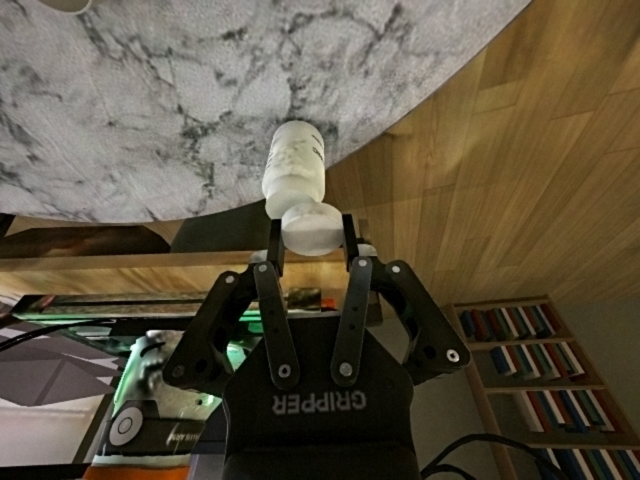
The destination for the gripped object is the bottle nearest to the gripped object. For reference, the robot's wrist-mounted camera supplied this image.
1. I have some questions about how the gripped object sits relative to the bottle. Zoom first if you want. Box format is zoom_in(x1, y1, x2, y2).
zoom_in(210, 150, 390, 330)
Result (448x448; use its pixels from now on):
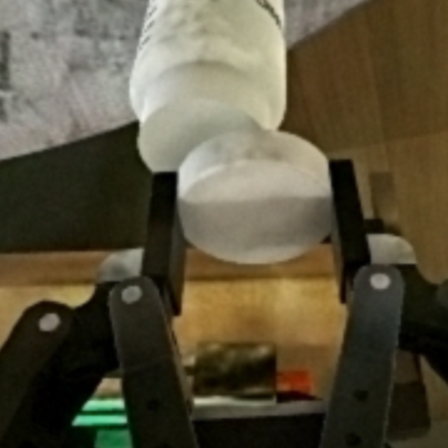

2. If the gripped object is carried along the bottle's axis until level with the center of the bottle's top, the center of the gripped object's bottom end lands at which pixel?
[256, 156]

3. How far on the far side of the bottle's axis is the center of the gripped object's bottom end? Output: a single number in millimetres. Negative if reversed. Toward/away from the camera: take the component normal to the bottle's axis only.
1.2

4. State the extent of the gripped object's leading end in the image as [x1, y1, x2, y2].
[177, 127, 333, 233]

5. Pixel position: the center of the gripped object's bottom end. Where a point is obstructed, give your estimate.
[255, 186]

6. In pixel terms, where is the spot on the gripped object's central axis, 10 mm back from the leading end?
[256, 211]

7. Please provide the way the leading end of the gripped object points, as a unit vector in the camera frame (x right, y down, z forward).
[-0.03, -0.78, 0.62]

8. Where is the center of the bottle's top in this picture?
[204, 149]

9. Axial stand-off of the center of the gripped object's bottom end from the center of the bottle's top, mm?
12.6 mm

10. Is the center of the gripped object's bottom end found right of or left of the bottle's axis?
Right

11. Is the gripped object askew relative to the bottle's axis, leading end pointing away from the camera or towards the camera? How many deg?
0°

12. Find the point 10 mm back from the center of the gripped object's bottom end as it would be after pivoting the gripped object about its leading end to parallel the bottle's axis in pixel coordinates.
[255, 211]

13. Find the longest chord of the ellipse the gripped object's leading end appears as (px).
156 px

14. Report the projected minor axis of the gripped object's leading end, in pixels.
106 px

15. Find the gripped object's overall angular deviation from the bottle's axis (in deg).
1°
